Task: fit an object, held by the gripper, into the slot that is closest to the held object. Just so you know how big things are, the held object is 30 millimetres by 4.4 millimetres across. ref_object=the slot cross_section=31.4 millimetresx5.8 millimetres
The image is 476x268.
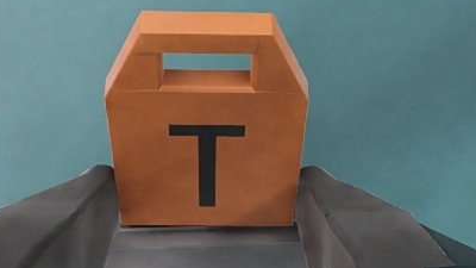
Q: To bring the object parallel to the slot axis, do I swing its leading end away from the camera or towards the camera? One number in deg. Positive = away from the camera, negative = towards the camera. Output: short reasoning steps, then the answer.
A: If it were straight, the object would be seen about 34° from end-on
It's seen about 33° from end-on
Its rear end leans 34 - 33 = 1° towards the camera, so its leading end points away from the camera
Final answer: -1
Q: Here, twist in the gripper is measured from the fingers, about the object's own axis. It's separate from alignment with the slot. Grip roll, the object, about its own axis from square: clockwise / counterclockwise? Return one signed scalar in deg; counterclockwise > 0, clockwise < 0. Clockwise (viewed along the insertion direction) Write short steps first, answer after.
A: Across its leading end, its midline runs from (122, 215) to (292, 216)
Square in the fingers, that would run from (122, 215) to (292, 216)
So it's rolled about 0°
Final answer: 0
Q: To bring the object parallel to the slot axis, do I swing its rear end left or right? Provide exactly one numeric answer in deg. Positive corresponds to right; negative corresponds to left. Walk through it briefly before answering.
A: Leading end at (207, 215)
30 mm back along its center line: (207, 106)
If it were straight, that would be at (193, 104)
The difference has a component of 13.0 px right
At about 6.61 px/mm, that's 13.0 / 6.61 = 2.0 mm
Its rear end leans asin(2.0 / 30) = 4° that way, so its leading end points left
Final answer: -4
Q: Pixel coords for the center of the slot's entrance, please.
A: (208, 212)
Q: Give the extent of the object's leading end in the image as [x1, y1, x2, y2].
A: [121, 204, 292, 227]
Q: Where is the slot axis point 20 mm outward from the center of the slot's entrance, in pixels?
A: (200, 143)
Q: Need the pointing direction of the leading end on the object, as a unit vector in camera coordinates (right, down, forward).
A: [-0.04, 0.59, 0.81]
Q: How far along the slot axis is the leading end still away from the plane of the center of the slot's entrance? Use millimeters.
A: 2.3 mm
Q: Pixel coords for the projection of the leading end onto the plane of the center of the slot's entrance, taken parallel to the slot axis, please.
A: (208, 223)
